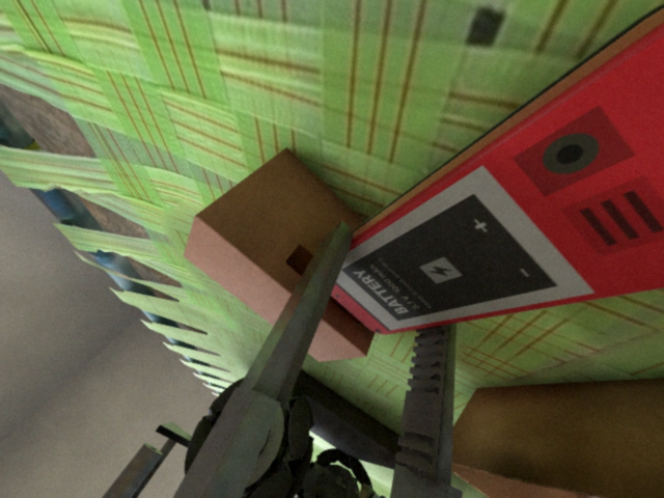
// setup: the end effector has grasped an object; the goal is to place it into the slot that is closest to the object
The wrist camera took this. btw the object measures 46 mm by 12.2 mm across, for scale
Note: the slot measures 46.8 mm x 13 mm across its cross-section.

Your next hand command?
Tilt the object's tail end 2° to the far side, pivoting on its leading end. Move the object 8.2 mm toward the top of the picture and 4.8 mm to the near side. Then guide it straight in.

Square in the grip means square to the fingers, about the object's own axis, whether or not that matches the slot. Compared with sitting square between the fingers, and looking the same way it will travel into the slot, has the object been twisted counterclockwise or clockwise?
clockwise
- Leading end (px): (347, 296)
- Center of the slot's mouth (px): (330, 285)
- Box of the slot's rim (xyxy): [284, 243, 369, 326]
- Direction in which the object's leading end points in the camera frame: [-0.51, 0.37, 0.78]
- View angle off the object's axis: 37°
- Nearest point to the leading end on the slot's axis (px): (332, 283)
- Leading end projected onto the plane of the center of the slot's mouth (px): (344, 297)
